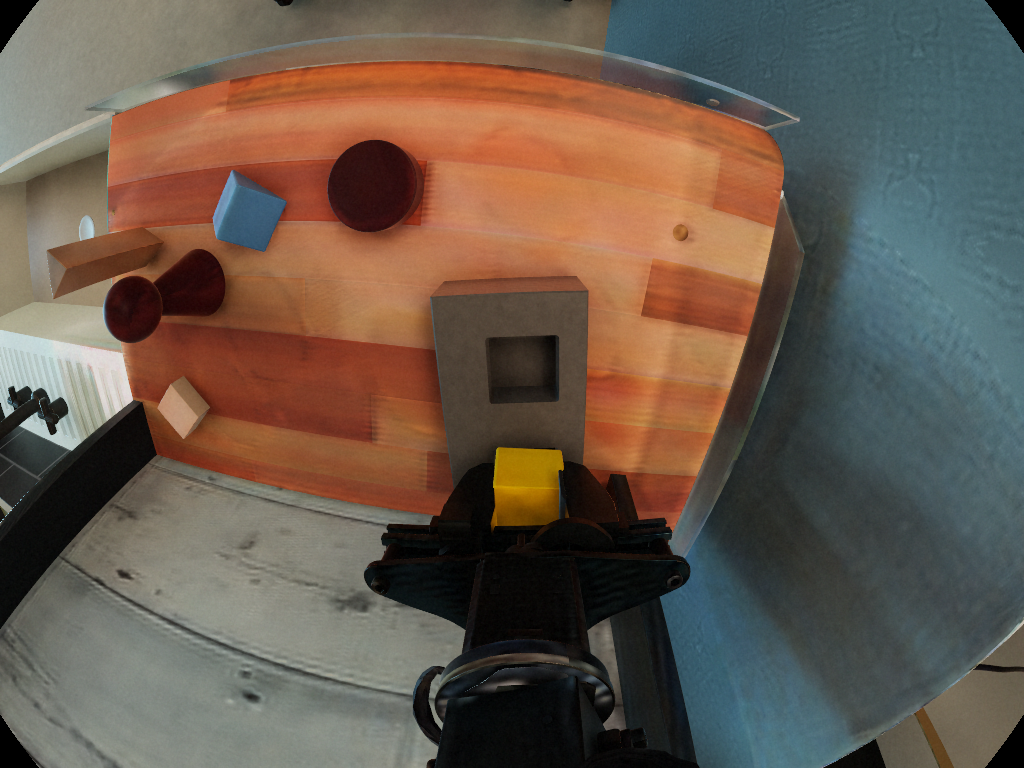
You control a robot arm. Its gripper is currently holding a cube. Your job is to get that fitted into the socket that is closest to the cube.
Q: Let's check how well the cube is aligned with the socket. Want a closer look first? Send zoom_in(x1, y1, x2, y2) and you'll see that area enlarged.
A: zoom_in(470, 390, 610, 530)
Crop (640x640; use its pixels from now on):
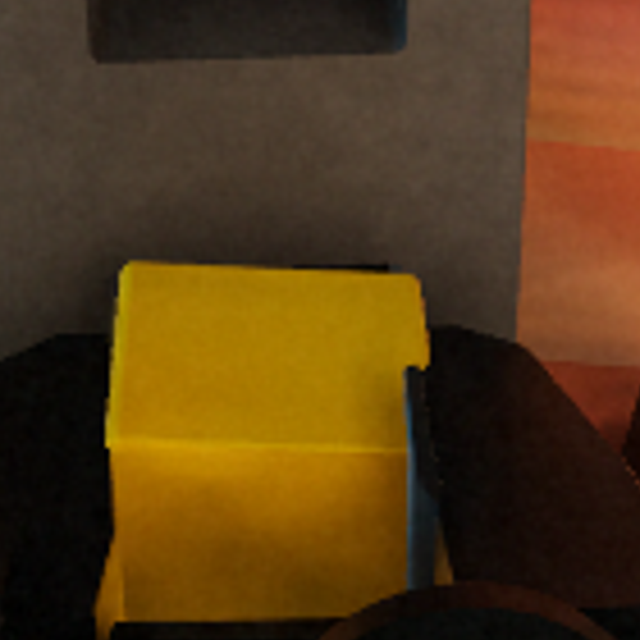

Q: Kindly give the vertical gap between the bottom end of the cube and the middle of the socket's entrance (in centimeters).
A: 0.50

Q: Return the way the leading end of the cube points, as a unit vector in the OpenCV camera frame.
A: [0.02, -0.42, 0.91]

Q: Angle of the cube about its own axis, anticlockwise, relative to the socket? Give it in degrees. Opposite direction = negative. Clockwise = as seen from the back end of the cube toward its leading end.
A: -5

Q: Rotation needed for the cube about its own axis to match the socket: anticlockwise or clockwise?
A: anticlockwise

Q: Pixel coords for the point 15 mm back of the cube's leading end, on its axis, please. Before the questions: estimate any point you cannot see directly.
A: (263, 480)

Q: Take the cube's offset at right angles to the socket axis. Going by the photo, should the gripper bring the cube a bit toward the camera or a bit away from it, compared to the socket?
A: A bit away from the camera, 4.4 mm.

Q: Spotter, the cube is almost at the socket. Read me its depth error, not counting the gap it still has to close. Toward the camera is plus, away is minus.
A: +4.4 mm

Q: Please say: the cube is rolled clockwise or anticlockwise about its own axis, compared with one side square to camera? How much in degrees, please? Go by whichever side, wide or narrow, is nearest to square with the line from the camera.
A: 5° clockwise

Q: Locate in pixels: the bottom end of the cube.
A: (261, 383)

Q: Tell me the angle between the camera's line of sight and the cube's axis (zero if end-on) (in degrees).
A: 37

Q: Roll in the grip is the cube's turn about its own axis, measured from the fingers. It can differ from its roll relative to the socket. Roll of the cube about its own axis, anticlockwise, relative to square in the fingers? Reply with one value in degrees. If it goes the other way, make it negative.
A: -5

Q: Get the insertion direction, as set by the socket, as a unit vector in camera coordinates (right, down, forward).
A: [0.01, -0.41, 0.91]

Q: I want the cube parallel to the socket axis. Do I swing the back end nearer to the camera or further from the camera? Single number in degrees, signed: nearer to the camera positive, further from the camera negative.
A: 0

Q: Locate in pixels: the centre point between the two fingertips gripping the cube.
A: (263, 448)

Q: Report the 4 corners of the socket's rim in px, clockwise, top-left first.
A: (105, 272), (404, 262), (400, 492), (123, 501)

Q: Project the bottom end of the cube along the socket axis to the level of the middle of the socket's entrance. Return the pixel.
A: (260, 353)

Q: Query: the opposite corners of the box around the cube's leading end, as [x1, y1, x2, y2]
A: [114, 256, 419, 497]

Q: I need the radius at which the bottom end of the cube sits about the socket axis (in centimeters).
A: 0.44
